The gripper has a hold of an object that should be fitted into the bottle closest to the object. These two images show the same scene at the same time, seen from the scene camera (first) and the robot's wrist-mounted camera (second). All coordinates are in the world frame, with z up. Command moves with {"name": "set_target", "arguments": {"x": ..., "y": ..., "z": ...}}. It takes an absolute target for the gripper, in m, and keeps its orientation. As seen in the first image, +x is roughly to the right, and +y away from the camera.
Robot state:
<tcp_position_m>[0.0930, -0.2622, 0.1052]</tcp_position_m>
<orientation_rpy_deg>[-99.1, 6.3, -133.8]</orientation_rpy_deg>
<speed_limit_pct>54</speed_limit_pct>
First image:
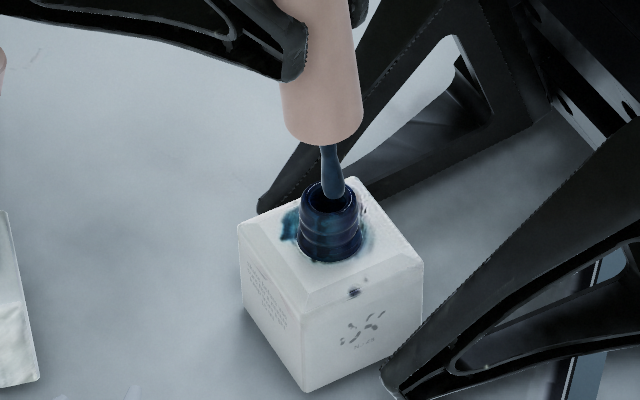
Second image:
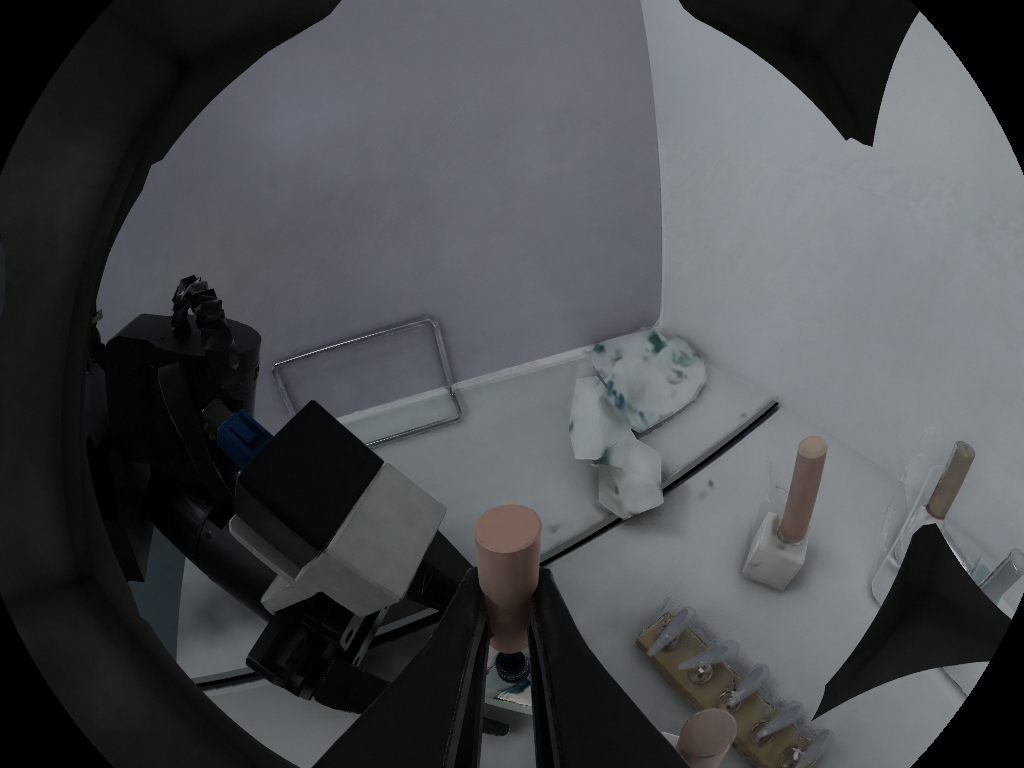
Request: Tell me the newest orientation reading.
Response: [-99.1, 6.3, -133.8]

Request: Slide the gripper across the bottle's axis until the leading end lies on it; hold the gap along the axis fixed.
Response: {"name": "set_target", "arguments": {"x": 0.0917, "y": -0.2606, "z": 0.1052}}

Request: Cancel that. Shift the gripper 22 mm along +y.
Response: {"name": "set_target", "arguments": {"x": 0.0930, "y": -0.2402, "z": 0.1052}}
